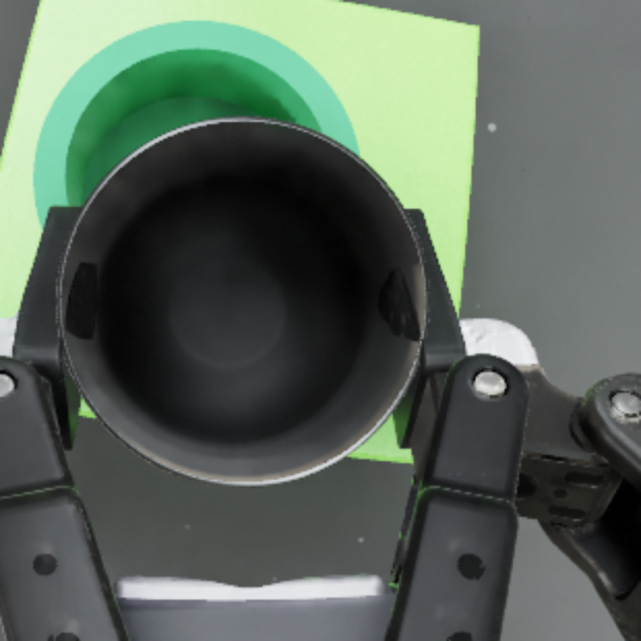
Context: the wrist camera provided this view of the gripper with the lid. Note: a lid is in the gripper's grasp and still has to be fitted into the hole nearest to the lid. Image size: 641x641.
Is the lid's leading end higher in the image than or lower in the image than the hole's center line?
lower

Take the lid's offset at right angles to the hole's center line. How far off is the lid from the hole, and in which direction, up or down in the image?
30 mm down

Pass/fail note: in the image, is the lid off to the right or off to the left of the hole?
Off to the right

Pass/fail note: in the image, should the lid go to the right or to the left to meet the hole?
To the left

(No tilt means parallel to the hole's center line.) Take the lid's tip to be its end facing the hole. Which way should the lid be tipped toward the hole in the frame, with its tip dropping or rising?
dropping

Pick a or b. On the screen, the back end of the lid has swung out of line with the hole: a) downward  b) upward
a

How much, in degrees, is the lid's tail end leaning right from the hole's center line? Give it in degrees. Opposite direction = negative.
-1
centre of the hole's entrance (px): (198,172)
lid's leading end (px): (227,311)
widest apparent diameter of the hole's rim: 266 px
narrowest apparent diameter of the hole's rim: 255 px
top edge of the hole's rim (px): (199,48)
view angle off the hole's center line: 15°

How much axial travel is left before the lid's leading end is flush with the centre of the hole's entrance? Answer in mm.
Can't tell exactly when looking along the axis: roughly 0 to 6 mm. A look from the side would settle it.
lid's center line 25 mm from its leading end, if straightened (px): (235,298)
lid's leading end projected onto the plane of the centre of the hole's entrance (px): (226,312)
